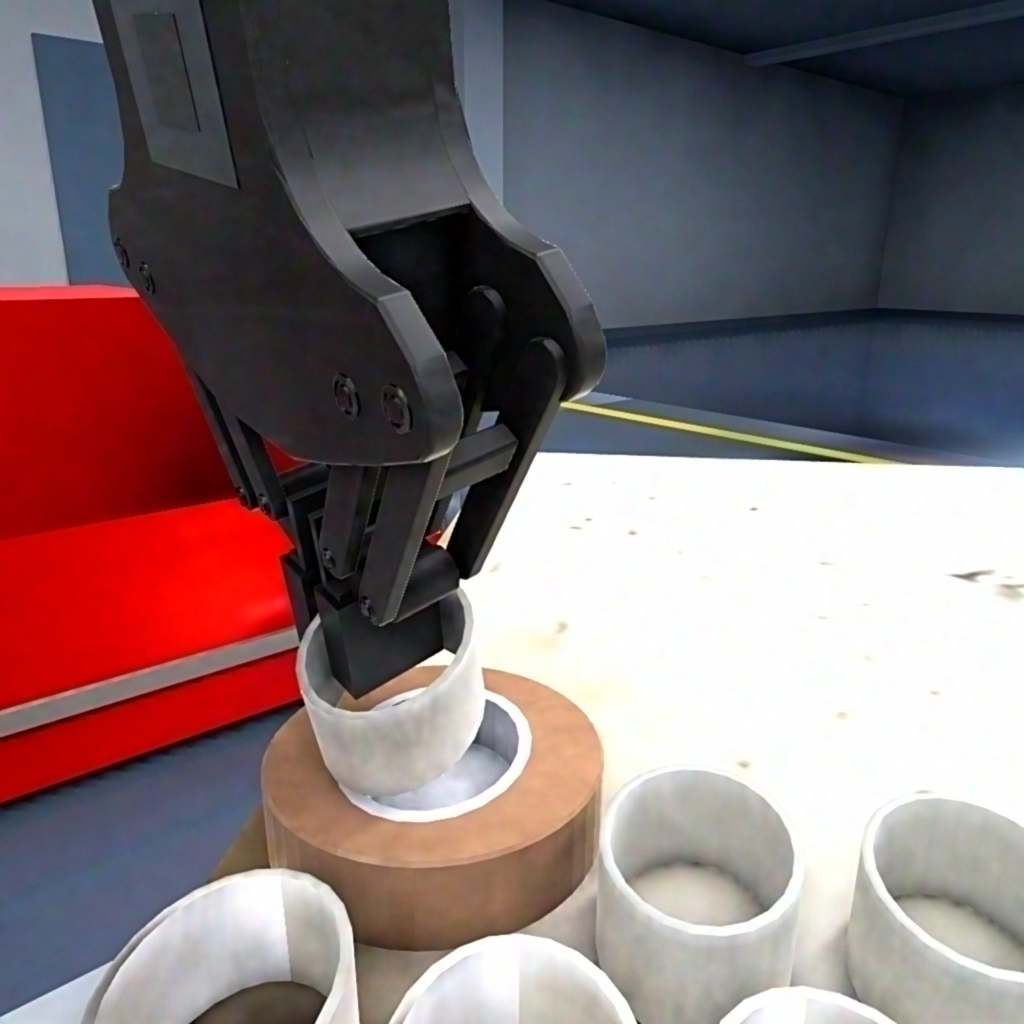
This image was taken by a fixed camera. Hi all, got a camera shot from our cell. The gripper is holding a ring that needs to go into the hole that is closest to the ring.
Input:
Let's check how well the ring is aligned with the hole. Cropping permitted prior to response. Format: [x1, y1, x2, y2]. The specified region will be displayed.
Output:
[220, 520, 580, 880]
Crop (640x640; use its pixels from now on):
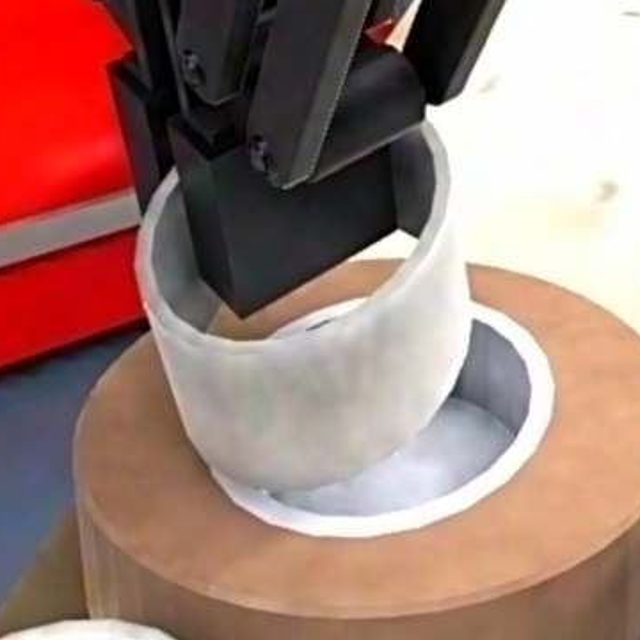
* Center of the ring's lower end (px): [328, 341]
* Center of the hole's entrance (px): [383, 398]
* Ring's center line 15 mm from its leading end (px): [301, 228]
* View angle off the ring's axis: 43°
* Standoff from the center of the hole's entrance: 5.1 mm
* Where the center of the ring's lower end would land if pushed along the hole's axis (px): [329, 387]
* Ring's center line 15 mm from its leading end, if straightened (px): [322, 200]
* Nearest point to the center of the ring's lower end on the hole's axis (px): [381, 352]
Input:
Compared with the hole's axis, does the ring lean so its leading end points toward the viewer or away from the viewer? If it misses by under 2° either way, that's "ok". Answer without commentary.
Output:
Away
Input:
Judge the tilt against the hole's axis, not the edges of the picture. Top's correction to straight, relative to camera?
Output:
16° away from the camera.
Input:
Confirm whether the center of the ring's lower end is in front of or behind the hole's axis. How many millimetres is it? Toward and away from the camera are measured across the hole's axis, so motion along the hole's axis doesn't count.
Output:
Behind, 2.5 mm
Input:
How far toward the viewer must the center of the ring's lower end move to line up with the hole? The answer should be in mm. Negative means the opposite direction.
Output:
2.5
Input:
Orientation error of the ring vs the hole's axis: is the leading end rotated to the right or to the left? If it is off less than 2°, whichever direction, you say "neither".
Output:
Right
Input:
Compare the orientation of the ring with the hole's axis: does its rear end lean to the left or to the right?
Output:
Left
